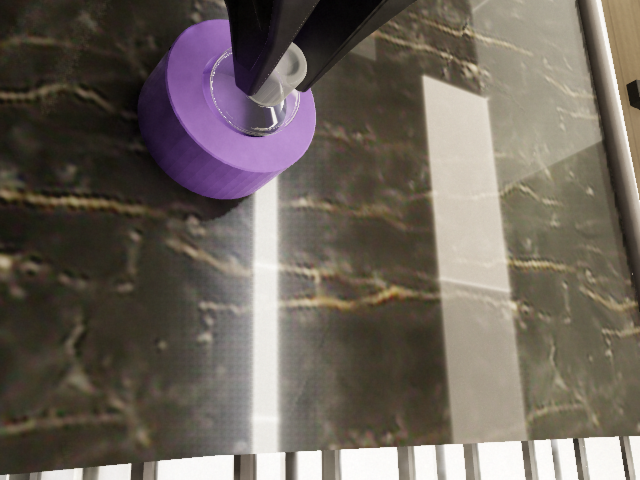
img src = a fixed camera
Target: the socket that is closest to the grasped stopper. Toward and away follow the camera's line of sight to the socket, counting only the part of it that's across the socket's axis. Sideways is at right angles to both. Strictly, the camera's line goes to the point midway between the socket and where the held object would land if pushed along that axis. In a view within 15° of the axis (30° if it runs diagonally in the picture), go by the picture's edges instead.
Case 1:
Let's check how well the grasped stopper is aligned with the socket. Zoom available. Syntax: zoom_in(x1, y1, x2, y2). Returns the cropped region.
zoom_in(180, 20, 370, 210)
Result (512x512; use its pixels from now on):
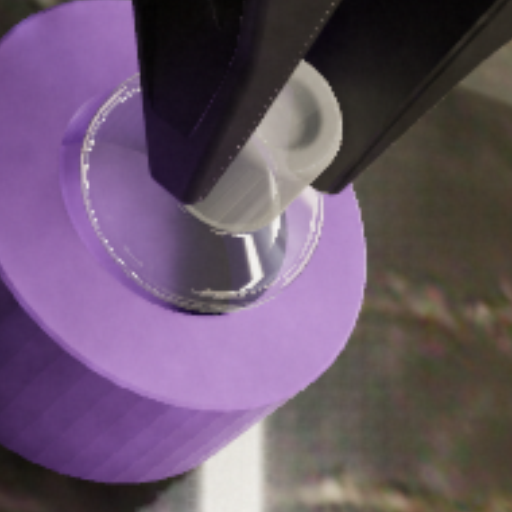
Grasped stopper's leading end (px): (196, 195)
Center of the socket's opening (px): (177, 198)
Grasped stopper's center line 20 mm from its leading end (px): (251, 141)
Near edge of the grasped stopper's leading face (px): (118, 273)
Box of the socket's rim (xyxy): [59, 83, 286, 315]
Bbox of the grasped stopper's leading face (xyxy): [76, 76, 309, 315]
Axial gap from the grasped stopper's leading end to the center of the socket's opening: 4.2 mm
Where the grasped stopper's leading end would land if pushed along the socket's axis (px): (183, 208)
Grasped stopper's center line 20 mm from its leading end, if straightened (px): (262, 129)

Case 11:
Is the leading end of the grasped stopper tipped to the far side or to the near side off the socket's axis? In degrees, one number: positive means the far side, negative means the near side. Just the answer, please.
9

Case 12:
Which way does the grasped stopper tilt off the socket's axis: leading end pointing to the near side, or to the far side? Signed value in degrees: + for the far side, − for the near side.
9
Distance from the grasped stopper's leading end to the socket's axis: 1.7 mm
